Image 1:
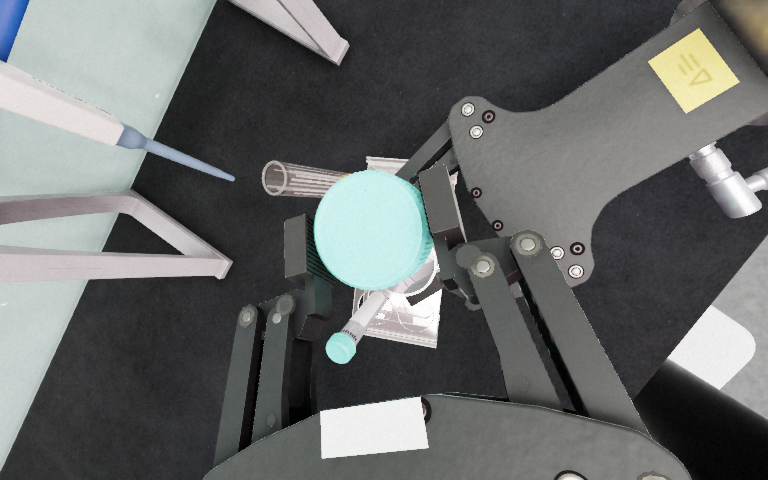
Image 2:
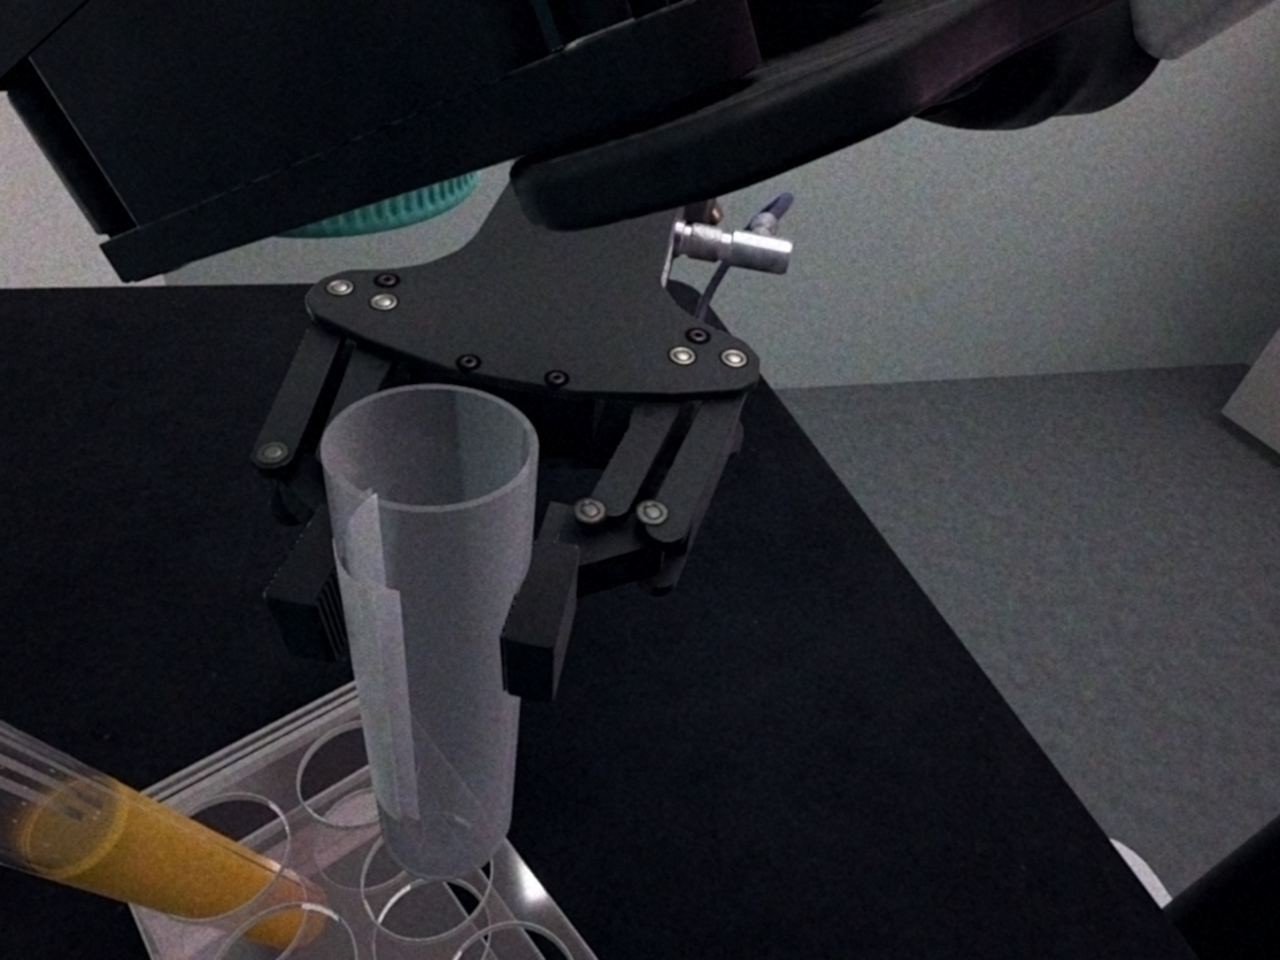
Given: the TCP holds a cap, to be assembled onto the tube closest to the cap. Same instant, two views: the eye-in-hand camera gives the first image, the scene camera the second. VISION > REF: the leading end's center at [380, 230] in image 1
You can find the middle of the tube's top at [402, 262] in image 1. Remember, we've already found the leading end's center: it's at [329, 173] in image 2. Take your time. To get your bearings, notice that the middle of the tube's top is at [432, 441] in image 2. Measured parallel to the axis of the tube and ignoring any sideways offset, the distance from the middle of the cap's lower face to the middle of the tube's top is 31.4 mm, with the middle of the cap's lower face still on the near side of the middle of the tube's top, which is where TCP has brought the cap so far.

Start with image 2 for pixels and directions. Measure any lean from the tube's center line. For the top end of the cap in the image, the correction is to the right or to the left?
right
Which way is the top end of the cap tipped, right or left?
It's tipped left.
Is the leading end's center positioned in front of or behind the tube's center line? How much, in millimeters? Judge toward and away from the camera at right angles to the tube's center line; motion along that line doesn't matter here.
behind, 10.2 mm
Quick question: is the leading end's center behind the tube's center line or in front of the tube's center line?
behind
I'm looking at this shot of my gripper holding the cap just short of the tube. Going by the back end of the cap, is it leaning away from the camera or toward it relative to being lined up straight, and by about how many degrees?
Toward the camera, 2°
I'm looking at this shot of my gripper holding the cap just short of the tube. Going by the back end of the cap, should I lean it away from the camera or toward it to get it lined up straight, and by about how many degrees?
Away from the camera, 2°
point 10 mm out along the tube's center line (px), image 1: [398, 266]
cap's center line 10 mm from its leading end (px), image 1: [370, 230]
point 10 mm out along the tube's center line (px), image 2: [430, 377]
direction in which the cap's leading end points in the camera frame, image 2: [-0.07, 0.75, 0.66]
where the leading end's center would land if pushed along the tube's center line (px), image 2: [354, 401]
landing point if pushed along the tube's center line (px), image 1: [396, 228]
